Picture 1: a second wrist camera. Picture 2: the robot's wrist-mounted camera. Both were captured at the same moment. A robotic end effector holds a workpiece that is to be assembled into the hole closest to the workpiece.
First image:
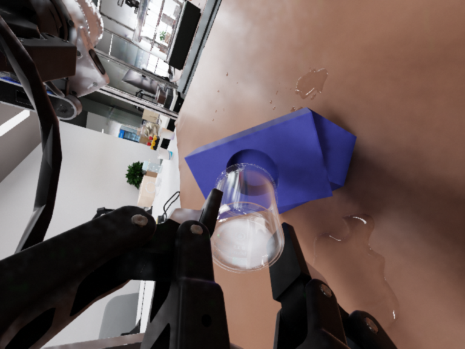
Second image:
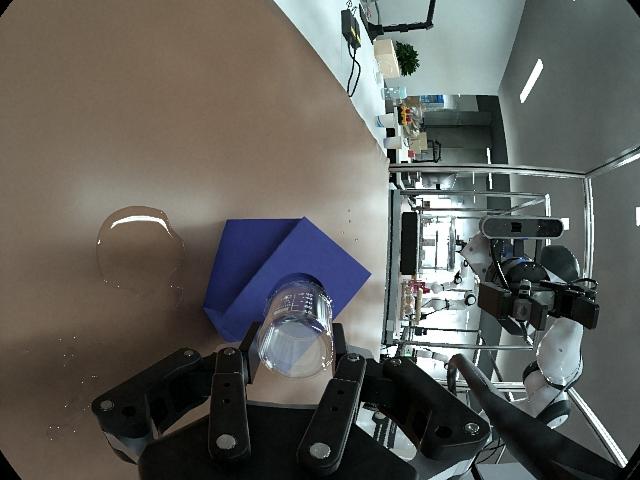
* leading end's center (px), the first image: (246, 192)
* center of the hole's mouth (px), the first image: (252, 175)
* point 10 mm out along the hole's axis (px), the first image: (251, 179)
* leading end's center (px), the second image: (298, 311)
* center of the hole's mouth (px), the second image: (296, 300)
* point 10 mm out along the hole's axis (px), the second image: (296, 303)
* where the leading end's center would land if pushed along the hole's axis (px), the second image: (296, 300)
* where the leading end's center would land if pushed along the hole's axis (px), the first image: (252, 174)
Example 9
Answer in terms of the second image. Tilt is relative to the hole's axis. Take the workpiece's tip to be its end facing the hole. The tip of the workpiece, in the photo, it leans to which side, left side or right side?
right
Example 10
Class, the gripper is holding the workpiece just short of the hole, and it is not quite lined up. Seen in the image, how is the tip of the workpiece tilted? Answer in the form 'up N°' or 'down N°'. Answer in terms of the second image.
up 6°
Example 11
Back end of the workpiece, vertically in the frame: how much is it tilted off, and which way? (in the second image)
6°, down
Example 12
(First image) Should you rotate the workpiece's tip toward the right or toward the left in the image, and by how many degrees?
Toward the right, 8°
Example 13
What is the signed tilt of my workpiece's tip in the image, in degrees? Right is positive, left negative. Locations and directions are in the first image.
-8°
